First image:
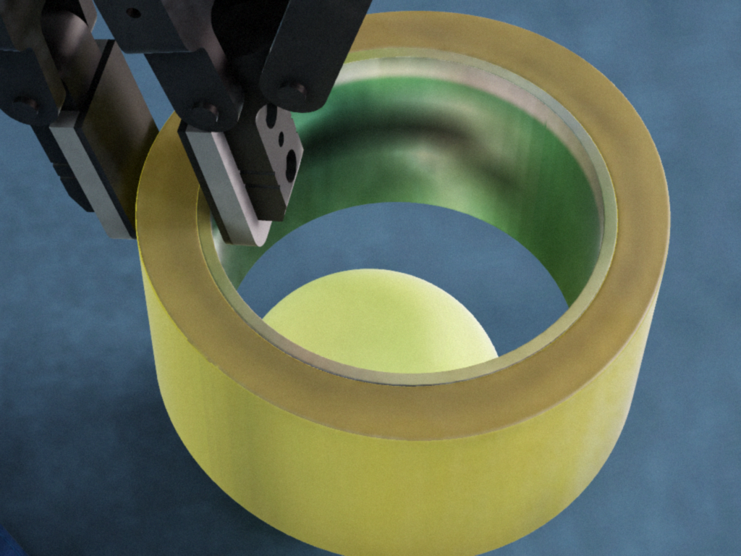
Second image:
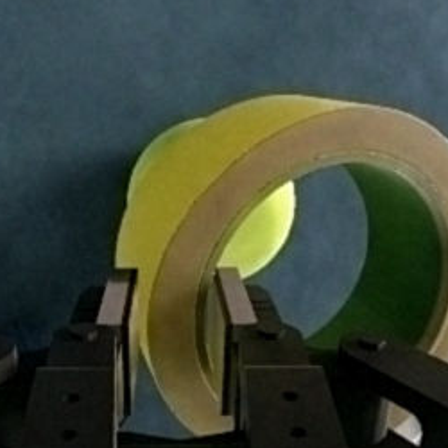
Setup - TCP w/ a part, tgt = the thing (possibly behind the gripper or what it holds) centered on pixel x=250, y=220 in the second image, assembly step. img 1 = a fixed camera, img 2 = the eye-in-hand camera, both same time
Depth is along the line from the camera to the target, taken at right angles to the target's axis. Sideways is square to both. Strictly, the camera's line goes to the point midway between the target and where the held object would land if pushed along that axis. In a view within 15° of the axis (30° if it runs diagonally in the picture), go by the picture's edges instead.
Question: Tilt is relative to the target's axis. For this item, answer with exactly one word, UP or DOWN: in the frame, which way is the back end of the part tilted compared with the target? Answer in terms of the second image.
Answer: DOWN
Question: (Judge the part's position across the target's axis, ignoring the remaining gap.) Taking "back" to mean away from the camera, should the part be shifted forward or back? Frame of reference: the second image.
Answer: forward
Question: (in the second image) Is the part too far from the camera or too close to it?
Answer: Too far from the camera, by 5.4 mm.
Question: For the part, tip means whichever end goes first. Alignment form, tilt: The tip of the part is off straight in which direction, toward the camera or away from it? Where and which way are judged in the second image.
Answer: The tip is off straight by 7° away from the camera.
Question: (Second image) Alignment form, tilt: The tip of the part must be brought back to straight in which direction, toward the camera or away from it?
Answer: The tip must be brought back 7° toward the camera.
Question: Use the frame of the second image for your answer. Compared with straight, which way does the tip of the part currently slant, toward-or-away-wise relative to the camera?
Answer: Away from the camera
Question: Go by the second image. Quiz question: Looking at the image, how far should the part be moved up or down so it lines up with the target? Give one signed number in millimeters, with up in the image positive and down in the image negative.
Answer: +5.6 mm
